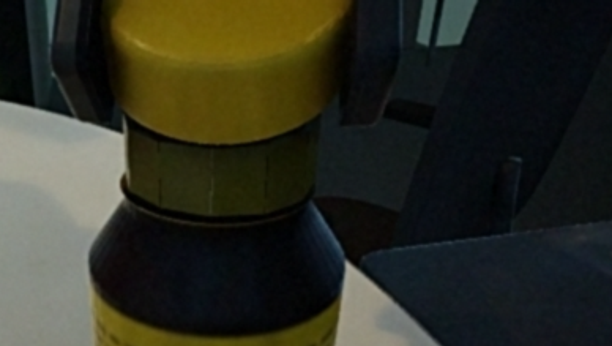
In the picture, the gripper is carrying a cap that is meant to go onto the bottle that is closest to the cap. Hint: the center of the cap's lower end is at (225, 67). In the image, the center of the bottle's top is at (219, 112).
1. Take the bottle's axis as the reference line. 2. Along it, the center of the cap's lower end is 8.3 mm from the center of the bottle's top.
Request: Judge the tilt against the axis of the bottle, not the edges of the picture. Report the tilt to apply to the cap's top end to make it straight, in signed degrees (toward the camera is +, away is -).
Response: -22.9°

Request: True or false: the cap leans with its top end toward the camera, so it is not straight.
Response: True

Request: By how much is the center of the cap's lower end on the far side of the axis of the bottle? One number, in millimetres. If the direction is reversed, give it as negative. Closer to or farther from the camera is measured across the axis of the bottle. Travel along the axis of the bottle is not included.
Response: -0.4

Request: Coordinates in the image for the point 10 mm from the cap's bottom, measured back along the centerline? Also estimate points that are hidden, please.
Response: (224, 17)

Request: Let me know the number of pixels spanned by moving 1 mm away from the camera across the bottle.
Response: 1.7

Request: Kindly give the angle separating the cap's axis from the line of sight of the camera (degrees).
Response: 52.4°

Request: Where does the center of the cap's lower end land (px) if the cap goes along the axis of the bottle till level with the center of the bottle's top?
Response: (223, 113)
